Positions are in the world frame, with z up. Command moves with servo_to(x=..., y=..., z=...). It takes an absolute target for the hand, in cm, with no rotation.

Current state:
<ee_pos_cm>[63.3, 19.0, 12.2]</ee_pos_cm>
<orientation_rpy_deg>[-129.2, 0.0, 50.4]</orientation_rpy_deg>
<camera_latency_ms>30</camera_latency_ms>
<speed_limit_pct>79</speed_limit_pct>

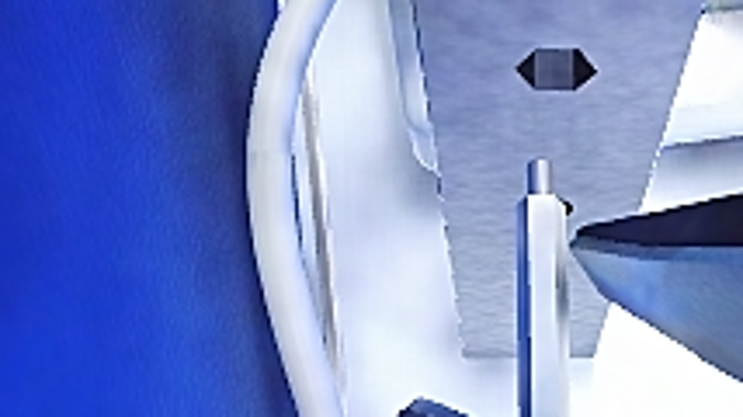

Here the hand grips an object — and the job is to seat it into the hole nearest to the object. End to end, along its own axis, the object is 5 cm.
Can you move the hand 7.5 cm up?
servo_to(x=63.3, y=19.0, z=19.7)
